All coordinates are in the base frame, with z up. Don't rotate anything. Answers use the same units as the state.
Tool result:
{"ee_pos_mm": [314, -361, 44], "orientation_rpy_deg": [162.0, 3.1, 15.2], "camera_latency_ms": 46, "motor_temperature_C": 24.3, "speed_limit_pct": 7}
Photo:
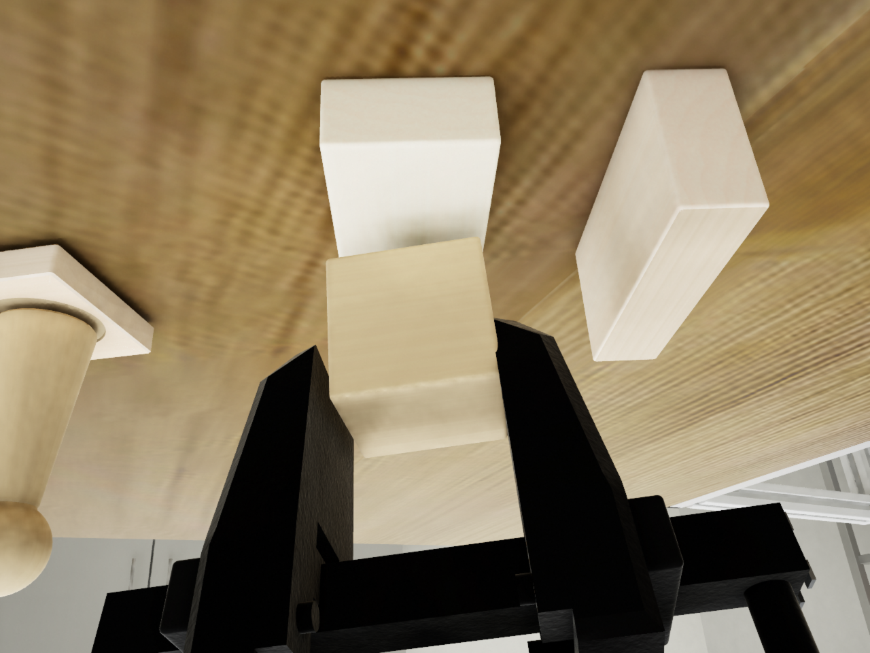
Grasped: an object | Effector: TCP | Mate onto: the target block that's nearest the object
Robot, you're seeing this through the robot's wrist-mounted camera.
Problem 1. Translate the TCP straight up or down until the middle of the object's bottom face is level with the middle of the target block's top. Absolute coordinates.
[314, -361, 34]

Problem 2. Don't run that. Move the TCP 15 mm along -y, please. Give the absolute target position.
[314, -376, 44]

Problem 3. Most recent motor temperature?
24.3 C
